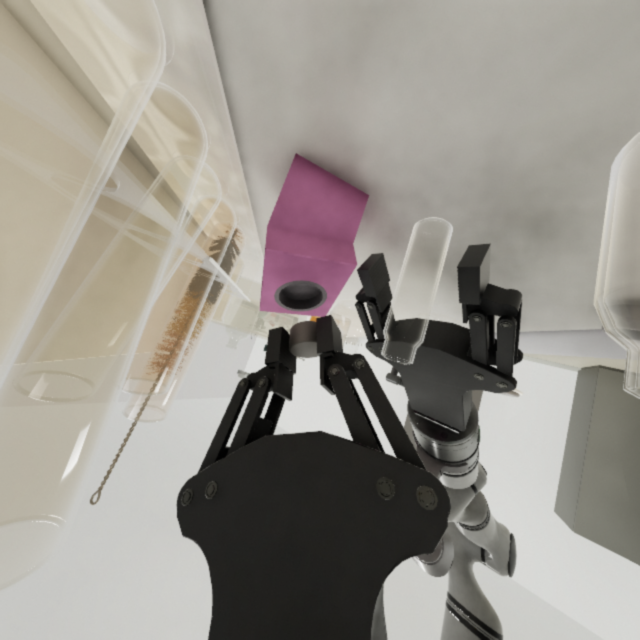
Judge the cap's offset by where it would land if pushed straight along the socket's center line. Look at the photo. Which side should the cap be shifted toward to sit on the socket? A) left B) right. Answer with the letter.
A

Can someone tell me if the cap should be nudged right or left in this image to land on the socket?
It should be nudged left.

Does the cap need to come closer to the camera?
Yes.

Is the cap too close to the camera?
No.

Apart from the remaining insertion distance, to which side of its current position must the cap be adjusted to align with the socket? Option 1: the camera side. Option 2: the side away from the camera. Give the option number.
1

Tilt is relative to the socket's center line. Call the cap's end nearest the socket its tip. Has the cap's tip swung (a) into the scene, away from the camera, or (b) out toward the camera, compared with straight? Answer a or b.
a
